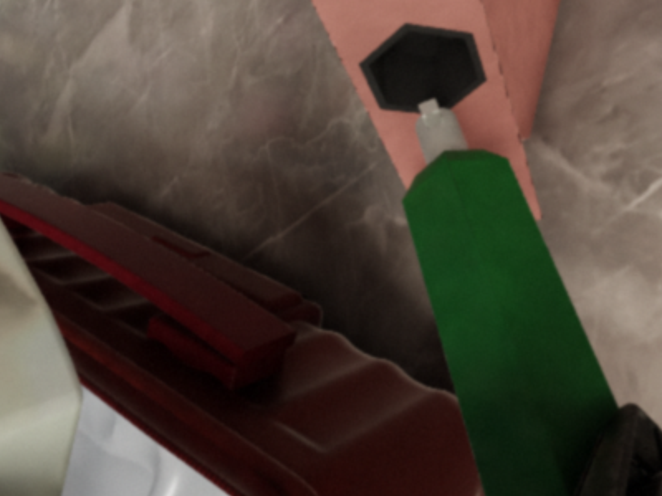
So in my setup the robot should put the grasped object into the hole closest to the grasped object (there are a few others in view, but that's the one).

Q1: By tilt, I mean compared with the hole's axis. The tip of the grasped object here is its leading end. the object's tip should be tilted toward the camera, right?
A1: no
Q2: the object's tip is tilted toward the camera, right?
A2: yes
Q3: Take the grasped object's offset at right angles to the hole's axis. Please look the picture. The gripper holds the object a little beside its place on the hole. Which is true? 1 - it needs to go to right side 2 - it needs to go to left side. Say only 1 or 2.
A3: 2
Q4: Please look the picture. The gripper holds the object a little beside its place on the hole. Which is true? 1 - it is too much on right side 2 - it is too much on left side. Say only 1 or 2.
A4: 1
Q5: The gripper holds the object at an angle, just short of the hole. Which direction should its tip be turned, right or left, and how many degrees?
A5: Right, 9.0 degrees
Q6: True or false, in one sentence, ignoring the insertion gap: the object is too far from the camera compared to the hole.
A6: True, it is too far from the camera.
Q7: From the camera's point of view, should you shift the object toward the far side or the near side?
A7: The near side
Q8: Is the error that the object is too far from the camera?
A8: Yes
